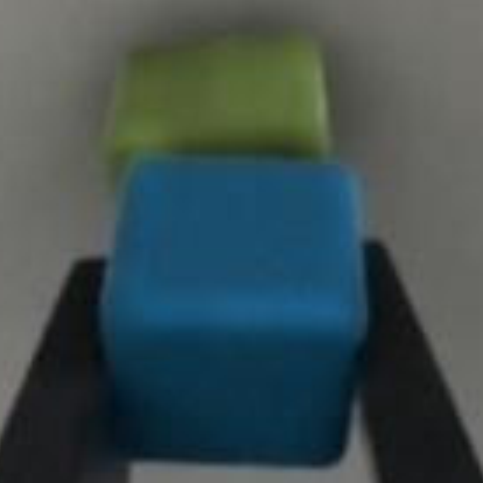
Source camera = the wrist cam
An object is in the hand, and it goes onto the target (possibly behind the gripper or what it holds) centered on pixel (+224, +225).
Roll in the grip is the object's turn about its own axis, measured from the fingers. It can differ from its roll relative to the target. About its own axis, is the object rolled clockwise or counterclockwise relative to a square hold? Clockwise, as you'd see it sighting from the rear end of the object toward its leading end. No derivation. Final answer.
clockwise

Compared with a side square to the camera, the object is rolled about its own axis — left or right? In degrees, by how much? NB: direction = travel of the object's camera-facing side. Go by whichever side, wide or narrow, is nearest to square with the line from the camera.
left, 1°

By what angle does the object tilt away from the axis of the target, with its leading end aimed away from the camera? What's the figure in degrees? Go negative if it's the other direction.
-4

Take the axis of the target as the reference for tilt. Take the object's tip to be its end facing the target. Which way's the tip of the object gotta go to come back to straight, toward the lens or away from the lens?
Away

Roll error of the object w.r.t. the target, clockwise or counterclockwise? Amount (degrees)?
clockwise, 8°

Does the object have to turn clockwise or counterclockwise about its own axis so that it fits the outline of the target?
counterclockwise

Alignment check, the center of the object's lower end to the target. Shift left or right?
left

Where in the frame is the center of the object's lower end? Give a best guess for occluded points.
(238, 234)

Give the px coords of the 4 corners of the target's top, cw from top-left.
(101, 150), (319, 129), (335, 294), (139, 310)

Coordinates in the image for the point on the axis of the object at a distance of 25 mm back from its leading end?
(231, 391)

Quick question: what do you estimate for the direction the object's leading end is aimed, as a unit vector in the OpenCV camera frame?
[0.07, -0.70, 0.71]

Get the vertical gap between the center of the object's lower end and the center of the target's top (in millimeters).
1 mm

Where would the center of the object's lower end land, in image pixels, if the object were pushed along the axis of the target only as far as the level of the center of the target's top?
(239, 228)

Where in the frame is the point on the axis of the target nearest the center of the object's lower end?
(223, 231)

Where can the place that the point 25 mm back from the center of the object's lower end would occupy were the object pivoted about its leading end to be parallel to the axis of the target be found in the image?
(233, 381)
